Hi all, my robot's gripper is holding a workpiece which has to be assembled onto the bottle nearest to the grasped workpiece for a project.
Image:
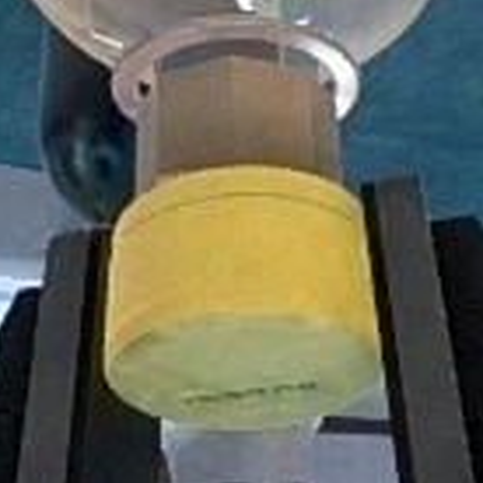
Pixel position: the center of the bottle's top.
(239, 205)
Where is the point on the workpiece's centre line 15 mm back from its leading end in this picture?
(248, 360)
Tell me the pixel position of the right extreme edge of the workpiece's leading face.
(374, 237)
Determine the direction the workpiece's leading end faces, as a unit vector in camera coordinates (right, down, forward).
[-0.06, -0.79, 0.61]
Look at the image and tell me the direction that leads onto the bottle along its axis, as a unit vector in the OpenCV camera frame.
[-0.06, -0.89, 0.46]
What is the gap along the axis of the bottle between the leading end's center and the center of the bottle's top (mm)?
5.2 mm
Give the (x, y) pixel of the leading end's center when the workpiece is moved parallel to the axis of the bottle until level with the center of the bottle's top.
(244, 199)
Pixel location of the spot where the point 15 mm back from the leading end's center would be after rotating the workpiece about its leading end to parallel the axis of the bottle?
(248, 368)
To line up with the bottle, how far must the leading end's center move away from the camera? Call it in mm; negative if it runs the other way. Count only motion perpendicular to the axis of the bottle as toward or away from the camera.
1.8
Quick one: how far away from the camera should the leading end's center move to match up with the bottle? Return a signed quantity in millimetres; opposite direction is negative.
1.8
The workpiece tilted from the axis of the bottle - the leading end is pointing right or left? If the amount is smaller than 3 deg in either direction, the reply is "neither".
neither
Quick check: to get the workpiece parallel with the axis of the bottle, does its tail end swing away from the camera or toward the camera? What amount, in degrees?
Away, 10 deg
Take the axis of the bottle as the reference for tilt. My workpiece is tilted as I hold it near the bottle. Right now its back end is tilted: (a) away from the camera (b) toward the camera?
b
